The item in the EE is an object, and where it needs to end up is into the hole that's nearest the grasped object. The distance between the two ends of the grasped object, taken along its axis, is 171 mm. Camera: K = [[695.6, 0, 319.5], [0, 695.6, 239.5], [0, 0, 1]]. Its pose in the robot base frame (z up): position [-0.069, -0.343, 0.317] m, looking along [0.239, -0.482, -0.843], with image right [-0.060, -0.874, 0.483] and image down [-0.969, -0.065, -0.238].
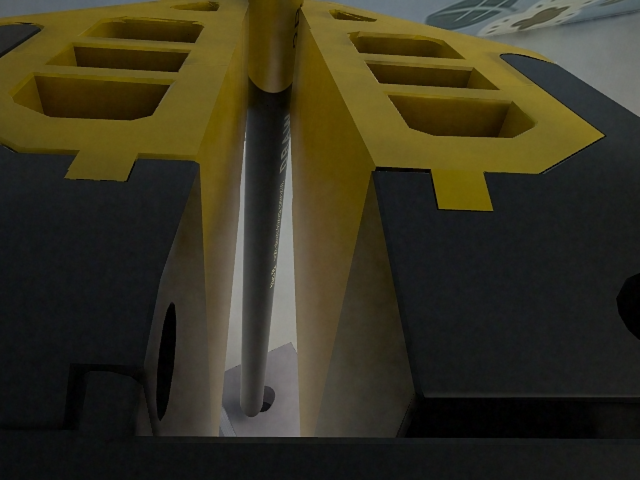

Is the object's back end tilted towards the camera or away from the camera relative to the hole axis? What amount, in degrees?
0.1° away
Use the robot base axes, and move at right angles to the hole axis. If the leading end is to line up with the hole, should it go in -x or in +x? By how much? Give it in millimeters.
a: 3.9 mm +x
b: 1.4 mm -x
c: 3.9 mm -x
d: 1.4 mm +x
a
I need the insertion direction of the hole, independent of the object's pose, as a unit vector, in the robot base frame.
[-0.30, -0.36, -0.88]
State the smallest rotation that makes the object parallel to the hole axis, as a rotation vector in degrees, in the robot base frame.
[0, 0, 0]
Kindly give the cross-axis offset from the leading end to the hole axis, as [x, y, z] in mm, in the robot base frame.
[3.9, -3.7, 0.2]
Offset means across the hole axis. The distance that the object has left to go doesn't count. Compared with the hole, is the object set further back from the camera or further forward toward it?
Further forward
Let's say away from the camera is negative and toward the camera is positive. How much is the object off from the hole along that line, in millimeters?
+4.5 mm
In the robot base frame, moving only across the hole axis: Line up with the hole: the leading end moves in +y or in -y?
-y
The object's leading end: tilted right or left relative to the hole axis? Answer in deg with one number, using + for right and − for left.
-0.4
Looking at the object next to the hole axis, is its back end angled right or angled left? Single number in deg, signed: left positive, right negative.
-0.4
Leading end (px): x=251, y=405
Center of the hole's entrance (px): x=261, y=397
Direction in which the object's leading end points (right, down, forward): [-0.10, 0.53, 0.84]
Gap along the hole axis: 4.9 mm
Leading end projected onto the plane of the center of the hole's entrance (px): x=251, y=410
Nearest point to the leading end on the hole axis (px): x=261, y=393
